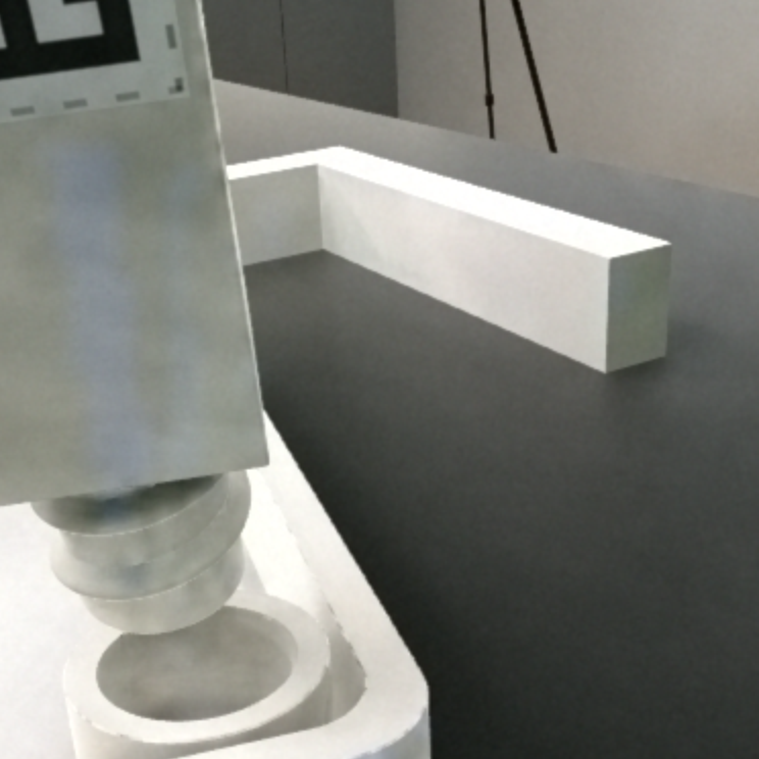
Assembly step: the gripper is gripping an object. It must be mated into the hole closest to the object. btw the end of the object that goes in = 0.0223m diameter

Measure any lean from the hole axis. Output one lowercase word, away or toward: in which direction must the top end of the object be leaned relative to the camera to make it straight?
away
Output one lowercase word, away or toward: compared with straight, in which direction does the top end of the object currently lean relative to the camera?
toward
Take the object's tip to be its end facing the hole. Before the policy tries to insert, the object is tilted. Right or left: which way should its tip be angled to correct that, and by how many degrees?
Left, 4 degrees
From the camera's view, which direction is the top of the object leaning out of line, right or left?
Left
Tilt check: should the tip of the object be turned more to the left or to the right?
left
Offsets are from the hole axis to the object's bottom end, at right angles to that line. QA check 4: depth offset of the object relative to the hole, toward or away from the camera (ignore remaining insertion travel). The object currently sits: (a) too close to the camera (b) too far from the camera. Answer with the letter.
b
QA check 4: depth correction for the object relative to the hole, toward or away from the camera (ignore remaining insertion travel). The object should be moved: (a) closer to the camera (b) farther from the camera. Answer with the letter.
a
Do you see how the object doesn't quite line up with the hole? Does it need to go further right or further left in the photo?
It needs to go further right.
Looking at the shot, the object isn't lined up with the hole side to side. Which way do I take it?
Right
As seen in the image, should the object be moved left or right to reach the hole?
Right
